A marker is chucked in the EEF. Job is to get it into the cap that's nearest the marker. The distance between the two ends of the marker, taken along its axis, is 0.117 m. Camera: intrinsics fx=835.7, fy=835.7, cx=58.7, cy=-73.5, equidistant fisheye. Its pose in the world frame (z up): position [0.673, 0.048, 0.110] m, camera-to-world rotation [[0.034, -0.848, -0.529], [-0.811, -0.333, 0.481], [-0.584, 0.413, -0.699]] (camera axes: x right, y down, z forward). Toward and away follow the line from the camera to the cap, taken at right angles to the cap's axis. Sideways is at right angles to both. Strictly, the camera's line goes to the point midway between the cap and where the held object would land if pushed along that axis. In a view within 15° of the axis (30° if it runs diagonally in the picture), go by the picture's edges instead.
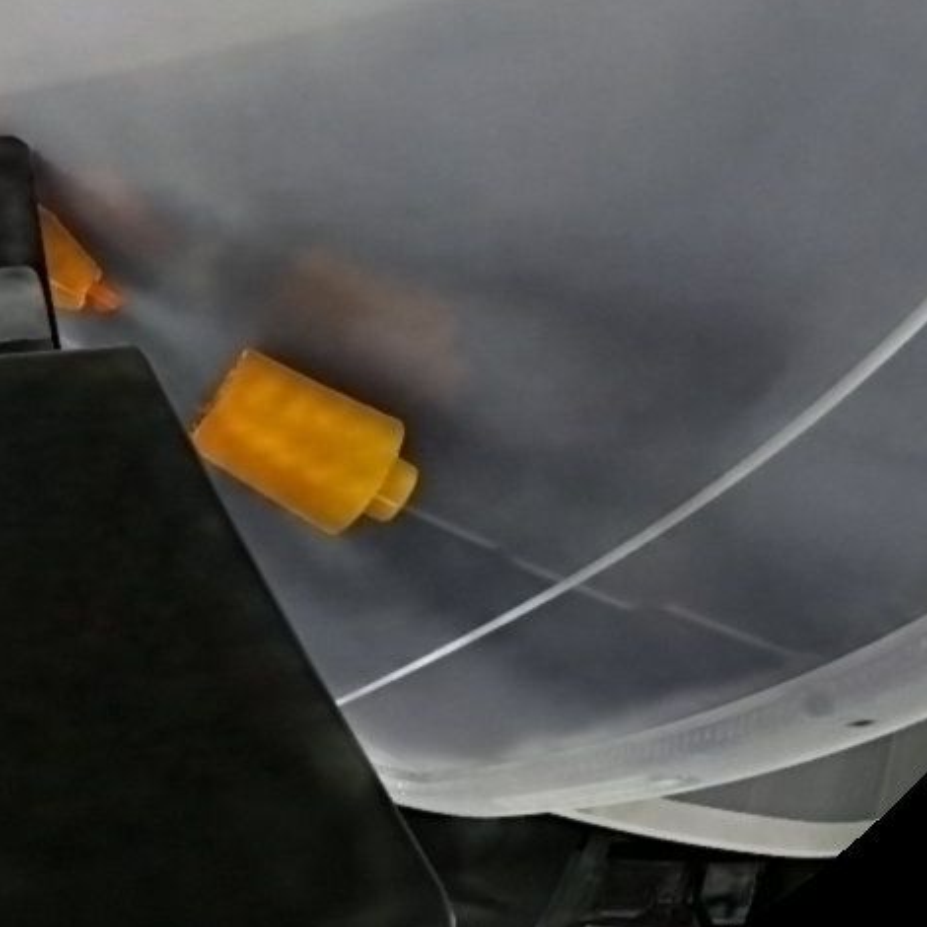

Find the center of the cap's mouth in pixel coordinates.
(216,396)
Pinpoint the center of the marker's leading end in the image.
(119,307)
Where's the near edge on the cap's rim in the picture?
(218,398)
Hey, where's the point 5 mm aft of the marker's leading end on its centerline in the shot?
(89,289)
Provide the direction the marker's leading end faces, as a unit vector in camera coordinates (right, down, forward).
[0.83, 0.40, -0.39]
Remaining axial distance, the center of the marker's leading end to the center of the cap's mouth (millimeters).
18 mm
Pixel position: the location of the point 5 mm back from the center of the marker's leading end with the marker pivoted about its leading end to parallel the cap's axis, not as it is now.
(90,288)
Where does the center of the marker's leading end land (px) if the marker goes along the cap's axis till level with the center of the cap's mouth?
(231,374)
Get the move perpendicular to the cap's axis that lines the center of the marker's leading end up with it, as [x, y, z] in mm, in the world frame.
[-1.8, 0.1, 3.2]
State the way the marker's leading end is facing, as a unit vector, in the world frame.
[-0.10, -0.99, -0.05]
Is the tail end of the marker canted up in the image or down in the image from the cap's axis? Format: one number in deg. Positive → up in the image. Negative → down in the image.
-2
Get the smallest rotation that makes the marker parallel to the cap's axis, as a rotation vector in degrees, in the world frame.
[-1, 0, -2]
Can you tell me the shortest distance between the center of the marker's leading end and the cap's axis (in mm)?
4
